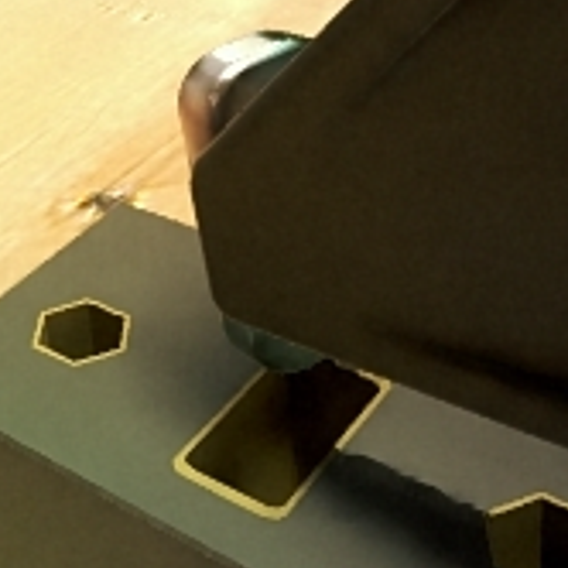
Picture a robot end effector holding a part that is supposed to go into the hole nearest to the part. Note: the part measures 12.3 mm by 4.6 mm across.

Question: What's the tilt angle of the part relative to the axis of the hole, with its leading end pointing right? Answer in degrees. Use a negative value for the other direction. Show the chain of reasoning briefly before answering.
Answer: Leading end at (308, 348)
20 mm back along its center line: (262, 113)
If it were straight, that would be at (296, 122)
The difference has a component of 33.6 px left
At about 14.07 px/mm, that's 33.6 / 14.07 = 2.4 mm
Its top leans asin(2.4 / 20) = 7° that way, so its leading end points right
Final answer: 7
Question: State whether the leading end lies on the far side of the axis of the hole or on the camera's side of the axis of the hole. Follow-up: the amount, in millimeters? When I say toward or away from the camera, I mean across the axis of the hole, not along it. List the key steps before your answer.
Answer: Leading end at (308, 348), hole at (284, 422)
Gap along the axis ≈ 2.1 mm
Pushed straight in, it lands at (310, 371)
Its miss has a component of 53.0 px away from the camera
Scale that way ≈ 8.95 px/mm
Offset = 53.0 / 8.95 = 5.9 mm
Final answer: Far side, 5.9 mm
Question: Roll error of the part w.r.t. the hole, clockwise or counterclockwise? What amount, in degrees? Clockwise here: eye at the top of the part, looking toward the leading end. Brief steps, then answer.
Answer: Across its leading end, its midline runs from (256, 377) to (359, 321)
Matched to the hole, that would run from (273, 385) to (341, 314)
So it's rolled about 19° clockwise
Final answer: Clockwise, 19 degrees
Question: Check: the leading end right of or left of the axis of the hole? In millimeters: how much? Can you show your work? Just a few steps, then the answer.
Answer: Leading end at (308, 348), hole at (284, 422)
Gap along the axis ≈ 2.1 mm
Pushed straight in, it lands at (310, 371)
Its miss has a component of 28.5 px right
Scale that way ≈ 13.62 px/mm
Offset = 28.5 / 13.62 = 2.1 mm
Final answer: Right, 2.1 mm
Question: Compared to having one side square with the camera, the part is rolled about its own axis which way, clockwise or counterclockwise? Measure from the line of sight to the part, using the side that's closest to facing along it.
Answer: Counterclockwise
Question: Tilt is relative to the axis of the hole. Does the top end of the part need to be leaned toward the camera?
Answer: Yes
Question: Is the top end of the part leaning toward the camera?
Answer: No
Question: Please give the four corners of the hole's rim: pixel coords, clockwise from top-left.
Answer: (289, 346), (385, 385), (278, 513), (179, 462)
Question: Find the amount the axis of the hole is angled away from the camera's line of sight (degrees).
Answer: 49 degrees
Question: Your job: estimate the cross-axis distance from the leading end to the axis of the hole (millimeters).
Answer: 6.3 mm
